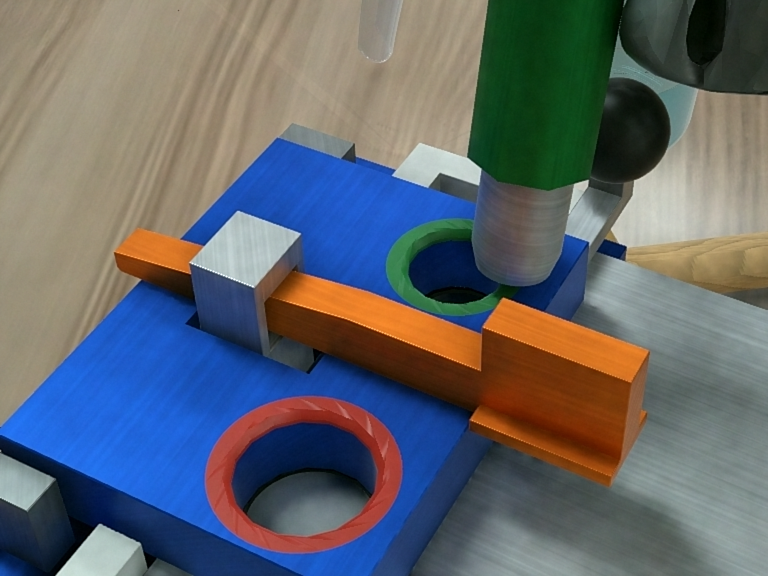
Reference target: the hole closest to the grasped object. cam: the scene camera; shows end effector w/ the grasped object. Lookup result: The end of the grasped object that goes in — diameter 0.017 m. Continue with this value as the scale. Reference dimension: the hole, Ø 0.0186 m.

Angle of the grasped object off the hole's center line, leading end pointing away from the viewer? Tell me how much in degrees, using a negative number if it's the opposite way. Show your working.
If it were straight, the grasped object would be seen about 46° from end-on
It's seen about 57° from end-on
Its upper end leans 57 - 46 = 11° away from the viewer, so its leading end points toward the viewer
So: -11
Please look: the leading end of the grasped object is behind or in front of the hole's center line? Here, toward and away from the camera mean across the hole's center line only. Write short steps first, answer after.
Leading end at (512, 265), hole at (456, 265)
Gap along the axis ≈ 2.0 mm
Pushed straight in, it lands at (512, 273)
Its miss has a component of 6.6 px toward the viewer
Scale that way ≈ 3.63 px/mm
Offset = 6.6 / 3.63 = 1.8 mm
So: In front
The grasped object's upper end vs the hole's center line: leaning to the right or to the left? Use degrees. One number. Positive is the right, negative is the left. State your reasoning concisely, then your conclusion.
Leading end at (512, 265)
50 mm back along its center line: (553, 21)
If it were straight, that would be at (522, 45)
The difference has a component of 32.0 px to the right
At about 6.03 px/mm, that's 32.0 / 6.03 = 5.3 mm
Its upper end leans asin(5.3 / 50) = 6° that way, so its leading end points to the left
So: 6
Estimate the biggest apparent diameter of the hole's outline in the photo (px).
103 px
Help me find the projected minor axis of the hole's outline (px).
71 px
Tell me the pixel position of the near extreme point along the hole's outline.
(454, 302)
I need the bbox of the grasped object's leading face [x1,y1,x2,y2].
[473, 243, 552, 288]
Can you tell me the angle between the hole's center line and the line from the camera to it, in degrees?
46°
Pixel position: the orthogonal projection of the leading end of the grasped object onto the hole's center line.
(456, 257)
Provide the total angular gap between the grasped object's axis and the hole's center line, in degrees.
12°
